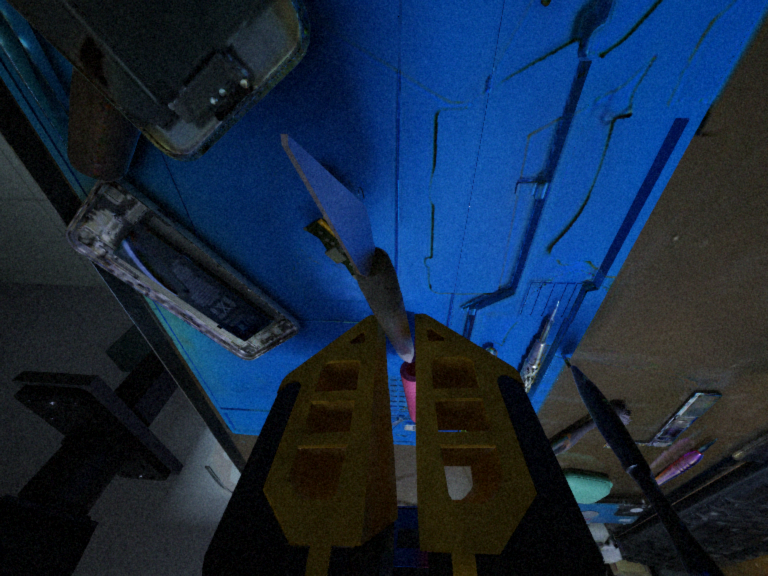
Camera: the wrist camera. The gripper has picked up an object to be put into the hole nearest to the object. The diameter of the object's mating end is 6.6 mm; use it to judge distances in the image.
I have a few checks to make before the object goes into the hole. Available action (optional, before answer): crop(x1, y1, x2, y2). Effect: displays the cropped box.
crop(360, 310, 460, 410)
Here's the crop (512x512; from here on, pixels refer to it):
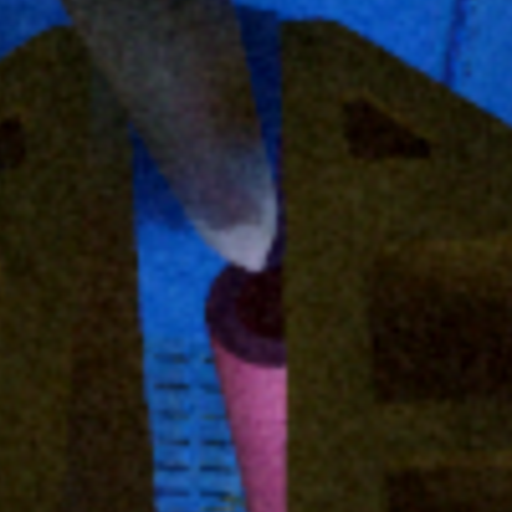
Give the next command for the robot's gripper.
Tilt the object's rear end 32 degrees away from the camera, pivoting on its leading end. Move the object 2.0 mm right and 4.7 mm towards the camera. Then push it straight in.
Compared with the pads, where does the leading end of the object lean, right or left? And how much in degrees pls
0 degrees
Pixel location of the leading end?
(254, 262)
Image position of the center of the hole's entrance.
(280, 303)
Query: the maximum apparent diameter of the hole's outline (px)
89 px
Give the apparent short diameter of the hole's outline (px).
73 px
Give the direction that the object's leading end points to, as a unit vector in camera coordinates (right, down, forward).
[0.13, 0.36, 0.92]
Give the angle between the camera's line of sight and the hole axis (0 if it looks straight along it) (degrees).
38 degrees
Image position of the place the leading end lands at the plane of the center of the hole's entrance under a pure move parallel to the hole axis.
(256, 272)
